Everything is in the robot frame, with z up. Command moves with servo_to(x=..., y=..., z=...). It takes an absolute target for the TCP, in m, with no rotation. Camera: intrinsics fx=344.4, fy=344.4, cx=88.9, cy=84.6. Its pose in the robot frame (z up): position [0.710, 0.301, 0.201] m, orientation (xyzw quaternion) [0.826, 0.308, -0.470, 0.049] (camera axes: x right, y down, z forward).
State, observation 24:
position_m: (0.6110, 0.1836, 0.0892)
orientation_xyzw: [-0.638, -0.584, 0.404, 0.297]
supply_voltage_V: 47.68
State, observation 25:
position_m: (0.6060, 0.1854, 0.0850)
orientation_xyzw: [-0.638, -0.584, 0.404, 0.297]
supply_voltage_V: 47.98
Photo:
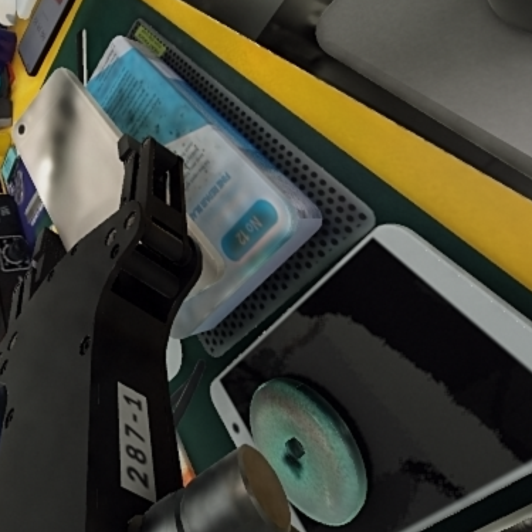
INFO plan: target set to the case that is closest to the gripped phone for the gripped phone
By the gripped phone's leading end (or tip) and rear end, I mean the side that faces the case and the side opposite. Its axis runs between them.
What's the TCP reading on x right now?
0.6060
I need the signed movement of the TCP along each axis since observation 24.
(-0.0050, 0.0018, -0.0042)
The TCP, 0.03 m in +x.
servo_to(x=0.6360, y=0.1854, z=0.0850)
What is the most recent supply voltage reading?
47.98 V
